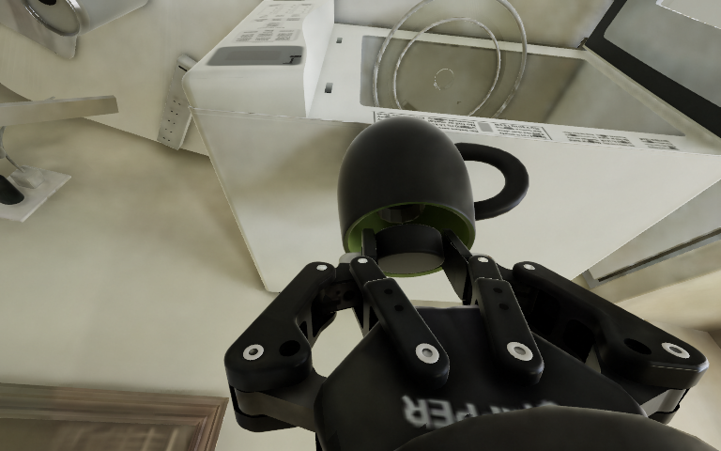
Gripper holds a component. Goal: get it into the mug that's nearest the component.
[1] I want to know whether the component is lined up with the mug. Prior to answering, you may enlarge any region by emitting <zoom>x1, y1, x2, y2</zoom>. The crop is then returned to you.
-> <zoom>250, 60, 540, 350</zoom>
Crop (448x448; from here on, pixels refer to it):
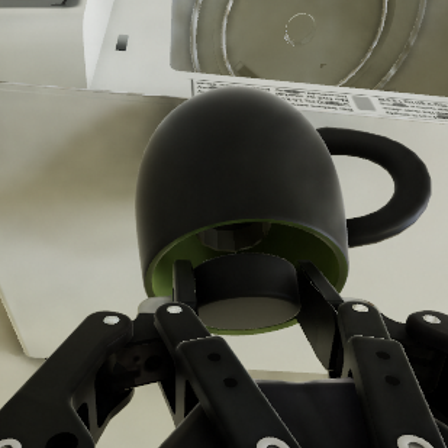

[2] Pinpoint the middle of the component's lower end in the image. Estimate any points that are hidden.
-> [240, 274]

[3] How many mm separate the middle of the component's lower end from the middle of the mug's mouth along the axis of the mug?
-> 5.7 mm

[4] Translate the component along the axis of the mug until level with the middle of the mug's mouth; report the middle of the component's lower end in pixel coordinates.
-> [239, 263]

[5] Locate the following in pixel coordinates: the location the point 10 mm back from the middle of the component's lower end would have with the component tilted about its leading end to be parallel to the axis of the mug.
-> [243, 295]

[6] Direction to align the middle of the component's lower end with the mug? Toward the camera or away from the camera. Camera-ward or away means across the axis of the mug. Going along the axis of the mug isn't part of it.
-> Away

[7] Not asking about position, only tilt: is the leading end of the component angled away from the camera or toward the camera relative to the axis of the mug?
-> Toward

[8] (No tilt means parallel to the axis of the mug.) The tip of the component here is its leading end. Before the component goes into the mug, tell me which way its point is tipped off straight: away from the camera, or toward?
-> Toward
